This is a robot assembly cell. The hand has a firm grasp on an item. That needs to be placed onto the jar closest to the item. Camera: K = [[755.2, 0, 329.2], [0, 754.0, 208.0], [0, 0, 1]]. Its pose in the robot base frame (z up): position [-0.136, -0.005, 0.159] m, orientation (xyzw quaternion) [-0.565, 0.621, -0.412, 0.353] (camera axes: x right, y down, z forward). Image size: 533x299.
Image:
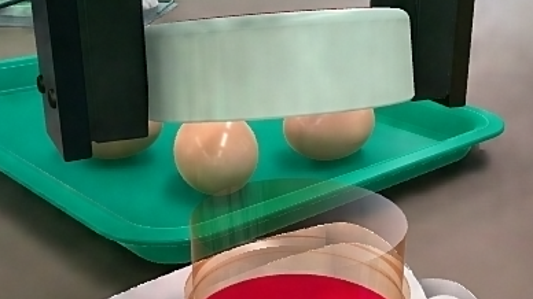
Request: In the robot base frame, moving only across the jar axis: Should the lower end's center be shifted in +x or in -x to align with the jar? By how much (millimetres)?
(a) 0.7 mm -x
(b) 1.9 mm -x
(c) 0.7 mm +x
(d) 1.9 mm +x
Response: b
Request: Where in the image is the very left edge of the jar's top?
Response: (189, 216)
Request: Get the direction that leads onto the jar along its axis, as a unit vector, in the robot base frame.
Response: [0.00, 0.00, -1.00]
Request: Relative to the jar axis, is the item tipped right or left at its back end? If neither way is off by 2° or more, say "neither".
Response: Left
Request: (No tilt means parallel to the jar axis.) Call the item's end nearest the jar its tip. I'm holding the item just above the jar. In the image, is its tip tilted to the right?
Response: Yes
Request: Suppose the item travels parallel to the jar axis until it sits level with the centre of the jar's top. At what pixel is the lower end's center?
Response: (280, 214)
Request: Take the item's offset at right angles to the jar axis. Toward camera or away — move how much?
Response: 1.6 mm toward the camera.
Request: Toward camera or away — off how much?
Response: 1.6 mm away from the camera.
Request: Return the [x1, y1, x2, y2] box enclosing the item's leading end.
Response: [145, 93, 414, 123]
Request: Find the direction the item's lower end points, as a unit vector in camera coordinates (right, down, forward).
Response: [0.07, 0.97, 0.21]
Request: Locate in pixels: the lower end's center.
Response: (280, 106)
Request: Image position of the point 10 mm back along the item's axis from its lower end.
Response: (276, 57)
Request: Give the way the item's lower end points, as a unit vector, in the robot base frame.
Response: [-0.22, -0.08, -0.97]
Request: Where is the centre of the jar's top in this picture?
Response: (299, 217)
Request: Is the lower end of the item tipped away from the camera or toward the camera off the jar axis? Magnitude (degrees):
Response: 12° toward
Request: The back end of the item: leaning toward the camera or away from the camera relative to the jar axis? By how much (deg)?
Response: 12° away
